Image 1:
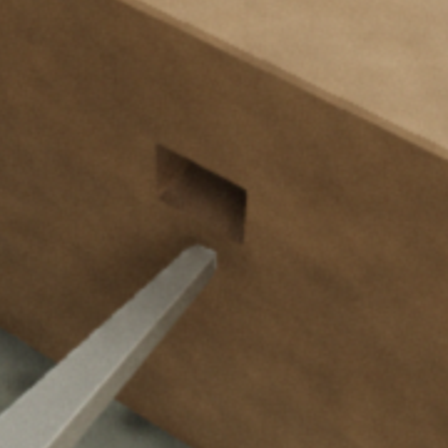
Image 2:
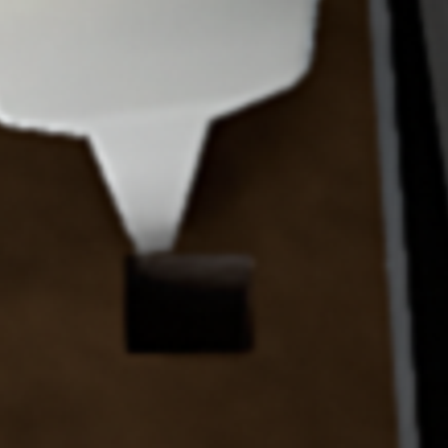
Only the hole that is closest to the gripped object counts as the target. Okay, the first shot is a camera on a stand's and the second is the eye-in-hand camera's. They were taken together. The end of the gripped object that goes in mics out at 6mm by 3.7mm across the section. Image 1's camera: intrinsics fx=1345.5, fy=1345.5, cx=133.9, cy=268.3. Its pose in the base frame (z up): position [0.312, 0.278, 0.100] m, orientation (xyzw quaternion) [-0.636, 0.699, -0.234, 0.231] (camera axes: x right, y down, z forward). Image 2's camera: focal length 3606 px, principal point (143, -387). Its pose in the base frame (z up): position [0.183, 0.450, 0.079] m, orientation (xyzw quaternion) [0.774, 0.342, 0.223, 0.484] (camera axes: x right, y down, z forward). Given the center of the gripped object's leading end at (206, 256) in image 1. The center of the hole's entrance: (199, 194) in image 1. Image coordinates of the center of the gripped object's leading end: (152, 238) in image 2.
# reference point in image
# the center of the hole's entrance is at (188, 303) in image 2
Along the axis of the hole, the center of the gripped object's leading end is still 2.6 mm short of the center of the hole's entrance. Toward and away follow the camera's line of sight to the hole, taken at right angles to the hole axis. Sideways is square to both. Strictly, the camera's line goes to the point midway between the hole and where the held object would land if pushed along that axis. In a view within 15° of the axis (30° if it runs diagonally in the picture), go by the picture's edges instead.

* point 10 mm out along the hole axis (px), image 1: (135, 262)
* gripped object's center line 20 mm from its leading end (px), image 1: (76, 391)
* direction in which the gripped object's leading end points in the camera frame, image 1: [0.59, -0.59, 0.56]
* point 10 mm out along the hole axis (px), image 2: (189, 269)
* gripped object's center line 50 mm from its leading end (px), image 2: (143, 95)
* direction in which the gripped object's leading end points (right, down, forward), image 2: [0.01, 0.35, 0.94]
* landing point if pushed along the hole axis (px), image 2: (152, 247)
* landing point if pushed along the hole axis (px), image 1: (222, 238)

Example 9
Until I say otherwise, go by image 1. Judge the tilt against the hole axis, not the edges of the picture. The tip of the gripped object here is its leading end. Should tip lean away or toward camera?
toward

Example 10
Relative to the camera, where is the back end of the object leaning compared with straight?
Toward the camera

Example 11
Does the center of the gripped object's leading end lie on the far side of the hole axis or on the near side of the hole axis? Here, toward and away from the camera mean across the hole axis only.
far side

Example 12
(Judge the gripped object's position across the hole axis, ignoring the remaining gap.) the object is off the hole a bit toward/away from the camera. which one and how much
away, 2.9 mm

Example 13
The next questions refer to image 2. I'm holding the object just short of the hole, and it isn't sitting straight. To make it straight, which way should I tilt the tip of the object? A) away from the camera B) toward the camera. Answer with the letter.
B

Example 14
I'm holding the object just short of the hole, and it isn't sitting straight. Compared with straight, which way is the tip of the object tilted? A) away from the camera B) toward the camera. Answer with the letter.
A

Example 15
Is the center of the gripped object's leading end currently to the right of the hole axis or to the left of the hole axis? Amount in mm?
left, 2.9 mm

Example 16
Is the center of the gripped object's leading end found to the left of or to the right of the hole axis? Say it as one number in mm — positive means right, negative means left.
-2.9
